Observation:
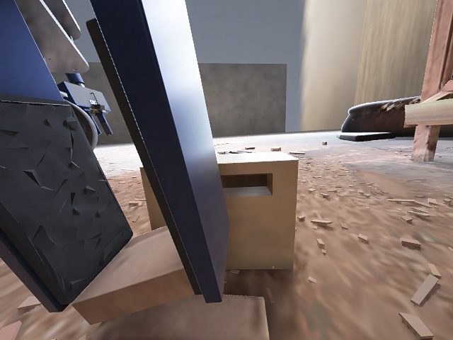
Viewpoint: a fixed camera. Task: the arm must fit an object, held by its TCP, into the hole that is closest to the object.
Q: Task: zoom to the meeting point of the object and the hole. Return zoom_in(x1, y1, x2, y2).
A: zoom_in(50, 70, 320, 340)
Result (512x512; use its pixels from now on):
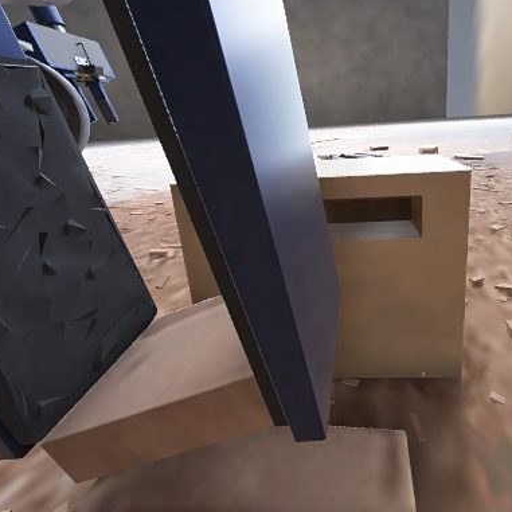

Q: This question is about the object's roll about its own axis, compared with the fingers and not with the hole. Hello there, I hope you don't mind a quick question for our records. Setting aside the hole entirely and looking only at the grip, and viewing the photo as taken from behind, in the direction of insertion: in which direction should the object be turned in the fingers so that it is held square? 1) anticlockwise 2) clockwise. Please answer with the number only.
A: 2

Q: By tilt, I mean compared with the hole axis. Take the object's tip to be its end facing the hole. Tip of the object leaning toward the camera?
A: Yes

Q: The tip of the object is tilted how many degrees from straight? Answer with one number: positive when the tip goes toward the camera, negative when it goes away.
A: +2.0°

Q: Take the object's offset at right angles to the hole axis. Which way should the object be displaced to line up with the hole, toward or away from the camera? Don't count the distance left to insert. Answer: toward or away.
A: toward

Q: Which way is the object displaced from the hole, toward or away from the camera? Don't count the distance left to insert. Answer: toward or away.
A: away

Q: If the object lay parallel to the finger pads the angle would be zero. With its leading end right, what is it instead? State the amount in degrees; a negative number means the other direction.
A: -3.7

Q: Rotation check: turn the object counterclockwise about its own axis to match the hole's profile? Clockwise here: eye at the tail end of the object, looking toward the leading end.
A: no

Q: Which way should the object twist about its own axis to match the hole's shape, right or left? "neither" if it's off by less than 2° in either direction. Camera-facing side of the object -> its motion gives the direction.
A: right

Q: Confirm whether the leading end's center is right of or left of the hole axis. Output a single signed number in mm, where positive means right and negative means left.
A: -19.7

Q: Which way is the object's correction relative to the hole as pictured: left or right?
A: Right

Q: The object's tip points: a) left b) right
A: a

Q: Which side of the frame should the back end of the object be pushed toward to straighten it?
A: Left
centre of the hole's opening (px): [352, 219]
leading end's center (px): [233, 307]
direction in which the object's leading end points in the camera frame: [0.03, -0.28, 0.96]
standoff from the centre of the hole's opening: 25.9 mm
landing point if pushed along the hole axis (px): [267, 251]
